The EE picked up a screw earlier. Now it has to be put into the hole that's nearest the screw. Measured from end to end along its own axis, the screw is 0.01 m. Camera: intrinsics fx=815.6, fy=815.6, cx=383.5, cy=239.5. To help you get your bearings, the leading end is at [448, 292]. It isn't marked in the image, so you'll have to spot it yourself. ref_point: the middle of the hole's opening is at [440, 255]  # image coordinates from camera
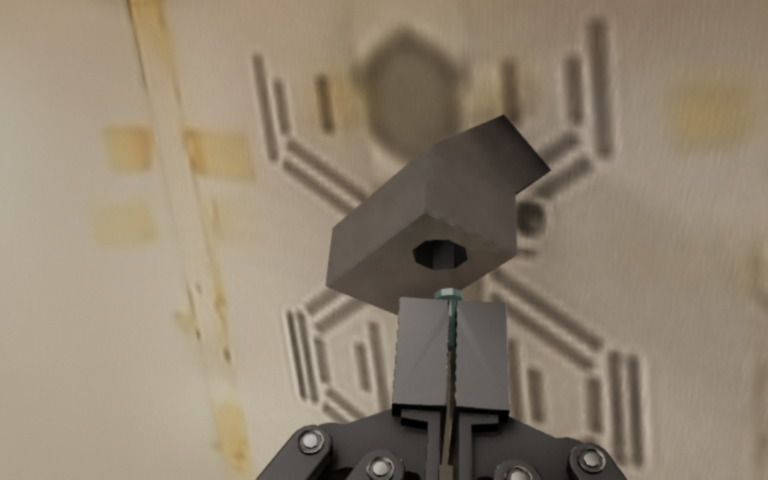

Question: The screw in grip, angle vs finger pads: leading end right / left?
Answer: left
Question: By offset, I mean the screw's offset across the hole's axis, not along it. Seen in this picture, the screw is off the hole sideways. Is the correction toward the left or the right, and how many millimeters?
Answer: Toward the left, 1.6 mm
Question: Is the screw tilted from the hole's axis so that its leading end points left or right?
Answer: left
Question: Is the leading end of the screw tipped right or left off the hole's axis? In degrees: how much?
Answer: 4° left
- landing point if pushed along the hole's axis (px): [449, 256]
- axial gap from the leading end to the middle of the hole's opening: 0.0072 m
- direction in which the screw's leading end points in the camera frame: [0.00, -0.87, 0.50]
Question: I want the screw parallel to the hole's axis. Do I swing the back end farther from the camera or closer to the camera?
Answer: closer
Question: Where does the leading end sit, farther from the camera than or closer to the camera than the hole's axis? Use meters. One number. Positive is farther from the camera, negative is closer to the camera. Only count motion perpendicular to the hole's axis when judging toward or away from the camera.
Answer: +0.0002
